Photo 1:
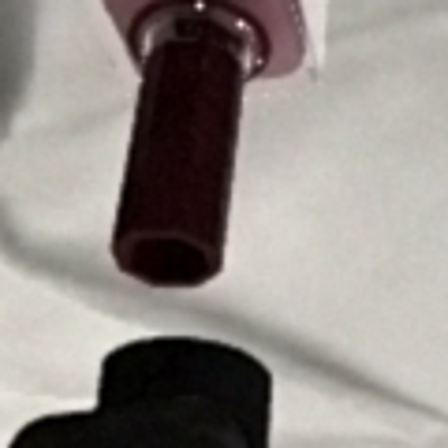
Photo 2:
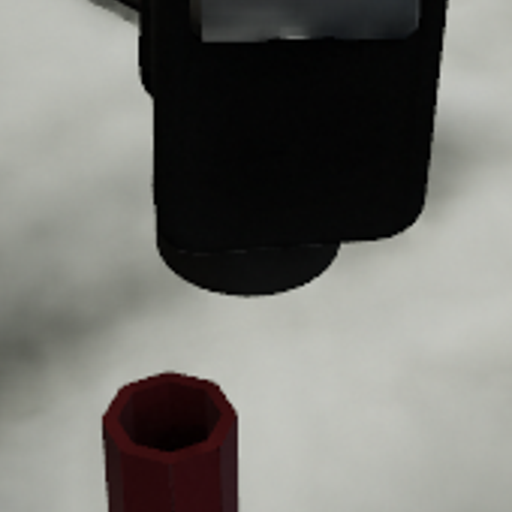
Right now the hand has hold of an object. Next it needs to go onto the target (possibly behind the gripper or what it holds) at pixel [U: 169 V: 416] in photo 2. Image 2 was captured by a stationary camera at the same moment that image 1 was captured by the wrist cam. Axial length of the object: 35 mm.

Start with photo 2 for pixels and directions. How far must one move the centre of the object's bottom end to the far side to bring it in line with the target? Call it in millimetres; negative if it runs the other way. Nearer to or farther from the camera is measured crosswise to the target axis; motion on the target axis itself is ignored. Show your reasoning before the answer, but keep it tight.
Photo 2: leading end at x=248, y=238, target at x=169, y=416
Photo 1: leading end at x=186, y=374, target at x=166, y=260
Let g be the gap along the axis, d the offset away from photo 2's camera, and s the offset to the right in photo 2
s ≈ 7.8 mm
In photo 2 it looks 15.8 mm out along the axis: 0.73 g + 0.68 d - 0.02 s = 15.8
In photo 1 it looks 10.8 mm out along the axis: 0.85 g - 0.41 d - 0.31 s = 10.8
Solving: g = 17.7 mm, d = 4.5 mm
So: -4.5

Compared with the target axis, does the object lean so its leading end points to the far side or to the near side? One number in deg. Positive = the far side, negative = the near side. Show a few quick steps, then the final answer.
Leading end at x=248, y=238
10 mm back along its center line: x=249, y=150
If it were straight, that would be at x=247, y=149
The difference has a component of 1.6 px to the near side
At about 6.68 px/mm, that's 1.6 / 6.68 = 0.2 mm
Its tail end leans asin(0.2 / 10) = 1° that way, so its leading end points to the far side
So: 1

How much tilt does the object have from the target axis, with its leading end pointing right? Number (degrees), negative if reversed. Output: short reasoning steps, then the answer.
Leading end at x=248, y=238
10 mm back along its center line: x=249, y=150
If it were straight, that would be at x=247, y=149
The difference has a component of 2.2 px right
At about 11.37 px/mm, that's 2.2 / 11.37 = 0.2 mm
Its tail end leans asin(0.2 / 10) = 1° that way, so its leading end points left
So: -1
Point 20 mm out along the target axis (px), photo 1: x=142, y=424
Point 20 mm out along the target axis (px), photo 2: x=161, y=250
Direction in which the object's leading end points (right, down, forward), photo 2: [-0.04, 0.76, 0.65]
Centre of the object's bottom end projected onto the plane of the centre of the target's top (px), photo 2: x=250, y=382
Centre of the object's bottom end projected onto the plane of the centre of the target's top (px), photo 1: x=205, y=225
